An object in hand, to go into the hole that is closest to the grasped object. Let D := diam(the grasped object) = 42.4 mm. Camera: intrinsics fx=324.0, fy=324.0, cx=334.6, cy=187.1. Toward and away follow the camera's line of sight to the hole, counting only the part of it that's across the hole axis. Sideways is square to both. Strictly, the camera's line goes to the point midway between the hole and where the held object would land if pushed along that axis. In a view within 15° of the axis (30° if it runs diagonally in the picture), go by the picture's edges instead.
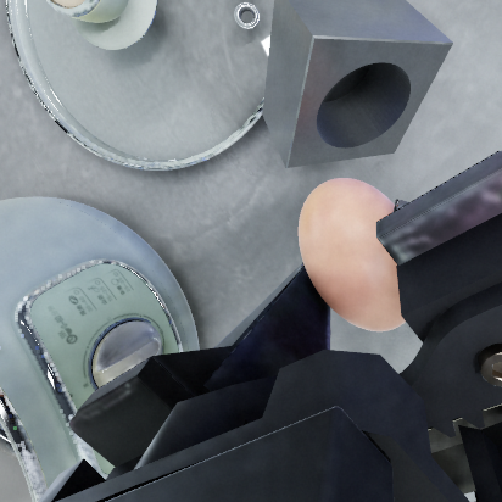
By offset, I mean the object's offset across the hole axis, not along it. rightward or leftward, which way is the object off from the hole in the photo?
leftward

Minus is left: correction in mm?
30.1 mm

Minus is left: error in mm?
-30.1 mm

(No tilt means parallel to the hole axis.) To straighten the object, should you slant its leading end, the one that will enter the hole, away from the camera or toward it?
away

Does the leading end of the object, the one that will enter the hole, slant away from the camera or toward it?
toward

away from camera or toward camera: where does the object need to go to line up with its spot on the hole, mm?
toward camera, 5.6 mm

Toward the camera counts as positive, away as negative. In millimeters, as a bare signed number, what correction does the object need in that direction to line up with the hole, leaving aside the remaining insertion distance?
5.6

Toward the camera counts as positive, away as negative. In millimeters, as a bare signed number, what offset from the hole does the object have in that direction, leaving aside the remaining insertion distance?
-5.6
